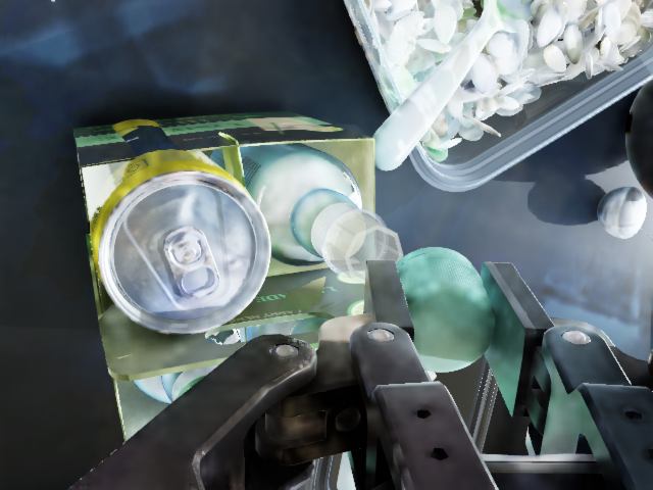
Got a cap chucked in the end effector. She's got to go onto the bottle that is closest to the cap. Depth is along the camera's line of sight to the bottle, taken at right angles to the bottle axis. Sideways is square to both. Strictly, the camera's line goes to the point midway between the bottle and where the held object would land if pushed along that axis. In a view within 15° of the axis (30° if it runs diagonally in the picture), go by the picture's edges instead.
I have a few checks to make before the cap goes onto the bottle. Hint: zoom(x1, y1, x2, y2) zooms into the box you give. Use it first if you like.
zoom(250, 170, 500, 420)
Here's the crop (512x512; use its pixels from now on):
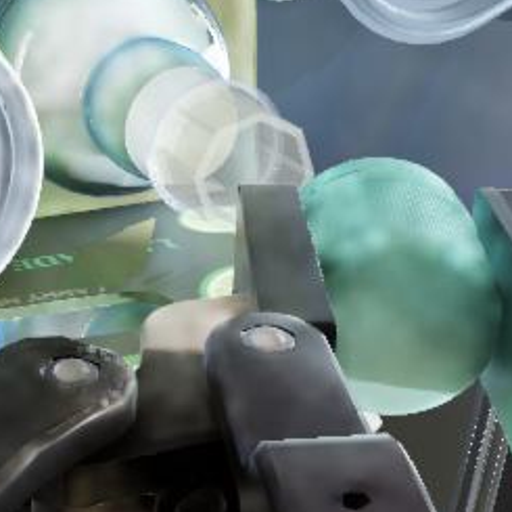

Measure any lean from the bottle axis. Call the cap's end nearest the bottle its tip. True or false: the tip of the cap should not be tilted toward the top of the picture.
True

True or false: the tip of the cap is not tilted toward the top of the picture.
False
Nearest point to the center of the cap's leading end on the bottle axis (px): (378, 261)
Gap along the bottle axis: 38.4 mm

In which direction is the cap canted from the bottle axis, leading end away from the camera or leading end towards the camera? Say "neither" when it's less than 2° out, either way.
Away

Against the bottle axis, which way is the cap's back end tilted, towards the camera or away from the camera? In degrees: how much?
Towards, 12°
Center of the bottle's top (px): (255, 176)

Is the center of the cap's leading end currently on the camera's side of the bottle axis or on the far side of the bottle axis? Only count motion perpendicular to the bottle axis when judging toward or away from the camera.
Camera's side
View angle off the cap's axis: 30°
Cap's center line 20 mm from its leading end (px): (397, 326)
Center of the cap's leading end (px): (371, 243)
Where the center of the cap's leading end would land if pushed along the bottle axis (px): (248, 160)
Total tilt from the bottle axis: 22°
